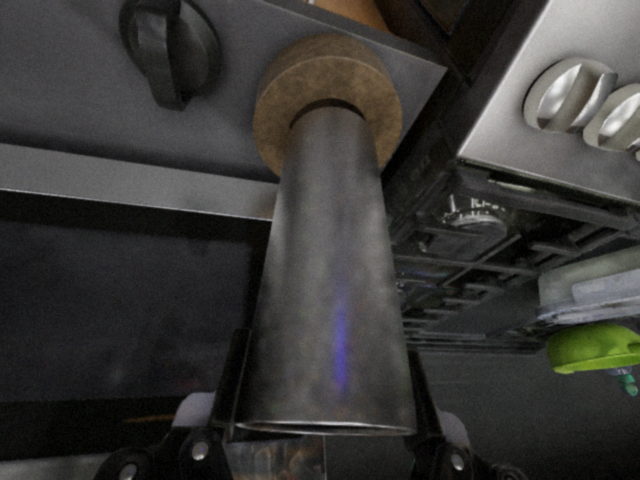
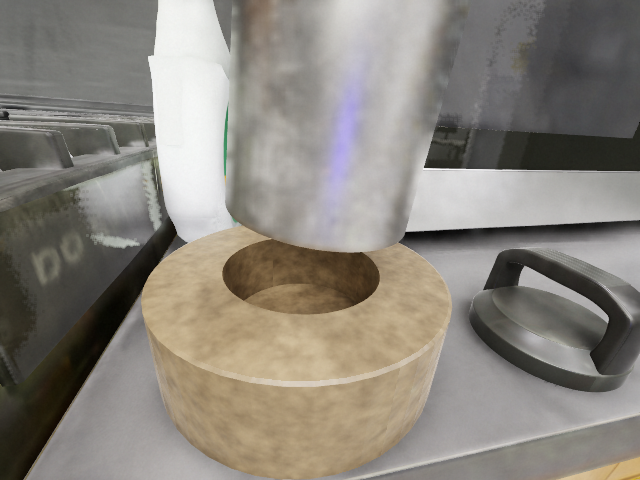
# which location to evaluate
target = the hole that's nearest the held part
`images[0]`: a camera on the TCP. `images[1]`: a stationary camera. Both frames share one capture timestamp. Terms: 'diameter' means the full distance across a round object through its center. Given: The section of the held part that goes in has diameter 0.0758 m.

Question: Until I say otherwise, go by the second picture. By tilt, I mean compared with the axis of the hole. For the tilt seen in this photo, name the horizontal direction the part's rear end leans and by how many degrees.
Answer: Right, 6°
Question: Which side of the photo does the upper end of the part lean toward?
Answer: The right.
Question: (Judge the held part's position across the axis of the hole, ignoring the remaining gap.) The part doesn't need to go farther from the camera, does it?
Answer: Yes, it does.
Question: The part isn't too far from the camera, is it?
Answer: No, it isn't.
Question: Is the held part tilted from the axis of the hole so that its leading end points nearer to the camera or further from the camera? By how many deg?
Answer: 0°
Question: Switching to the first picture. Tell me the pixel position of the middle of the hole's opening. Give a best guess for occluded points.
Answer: (328, 138)
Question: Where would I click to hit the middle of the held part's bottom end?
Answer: (330, 149)
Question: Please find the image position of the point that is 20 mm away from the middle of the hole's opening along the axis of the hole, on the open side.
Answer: (329, 151)
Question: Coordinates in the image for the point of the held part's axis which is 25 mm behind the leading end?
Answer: (330, 167)
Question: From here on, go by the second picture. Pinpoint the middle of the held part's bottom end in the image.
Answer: (316, 215)
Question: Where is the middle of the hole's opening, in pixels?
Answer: (302, 266)
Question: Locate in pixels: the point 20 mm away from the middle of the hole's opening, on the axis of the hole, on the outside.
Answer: (304, 228)
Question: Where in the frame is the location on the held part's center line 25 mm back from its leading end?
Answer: (326, 156)
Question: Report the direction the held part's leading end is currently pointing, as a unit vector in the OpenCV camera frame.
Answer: [-0.16, 0.91, 0.38]
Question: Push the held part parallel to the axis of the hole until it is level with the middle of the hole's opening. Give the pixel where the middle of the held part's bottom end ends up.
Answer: (313, 275)
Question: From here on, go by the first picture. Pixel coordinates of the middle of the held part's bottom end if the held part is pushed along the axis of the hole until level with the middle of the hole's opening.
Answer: (327, 128)
